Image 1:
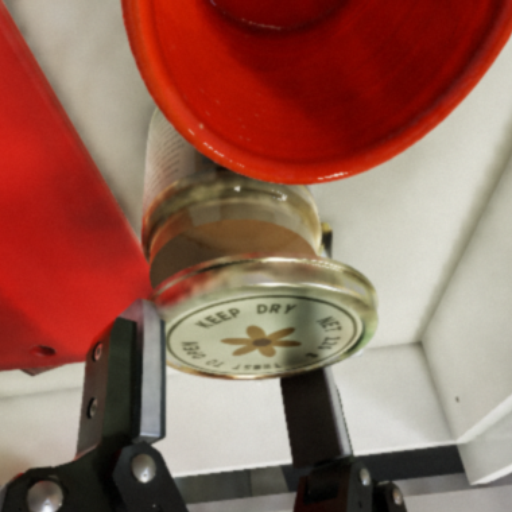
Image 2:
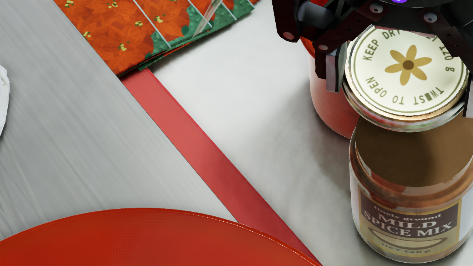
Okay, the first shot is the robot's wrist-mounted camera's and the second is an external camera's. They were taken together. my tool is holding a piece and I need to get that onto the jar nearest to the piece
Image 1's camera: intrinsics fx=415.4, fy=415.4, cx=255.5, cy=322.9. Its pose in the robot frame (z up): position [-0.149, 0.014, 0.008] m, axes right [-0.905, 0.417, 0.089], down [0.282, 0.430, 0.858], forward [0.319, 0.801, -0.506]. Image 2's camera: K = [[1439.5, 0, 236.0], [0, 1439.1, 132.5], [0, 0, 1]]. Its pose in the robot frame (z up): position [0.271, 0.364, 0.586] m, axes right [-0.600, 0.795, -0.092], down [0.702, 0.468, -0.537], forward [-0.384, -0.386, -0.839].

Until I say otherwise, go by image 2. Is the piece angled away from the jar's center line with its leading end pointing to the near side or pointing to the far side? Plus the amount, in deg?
4.3° to the far side
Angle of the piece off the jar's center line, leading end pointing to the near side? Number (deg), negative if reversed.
-4.3
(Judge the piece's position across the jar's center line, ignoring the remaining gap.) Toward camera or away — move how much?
20 mm toward the camera.
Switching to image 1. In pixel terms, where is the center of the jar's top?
[235, 279]
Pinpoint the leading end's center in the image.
[260, 319]
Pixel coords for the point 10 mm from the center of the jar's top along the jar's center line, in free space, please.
[237, 300]
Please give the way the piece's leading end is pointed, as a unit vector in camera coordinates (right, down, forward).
[-0.07, -0.90, 0.44]
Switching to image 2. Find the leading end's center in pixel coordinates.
[407, 72]
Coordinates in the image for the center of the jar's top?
[415, 134]
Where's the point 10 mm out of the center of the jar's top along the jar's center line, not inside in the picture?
[416, 124]
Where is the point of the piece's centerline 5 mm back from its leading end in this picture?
[408, 68]
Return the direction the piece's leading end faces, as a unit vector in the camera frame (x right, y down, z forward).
[0.07, 0.47, 0.88]
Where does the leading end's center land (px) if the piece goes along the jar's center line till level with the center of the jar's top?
[407, 104]
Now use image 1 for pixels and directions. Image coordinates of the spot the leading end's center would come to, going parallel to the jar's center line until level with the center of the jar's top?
[251, 245]
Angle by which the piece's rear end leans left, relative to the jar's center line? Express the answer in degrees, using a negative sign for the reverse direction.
1.3
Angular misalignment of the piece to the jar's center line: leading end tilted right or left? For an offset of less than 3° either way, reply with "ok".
ok
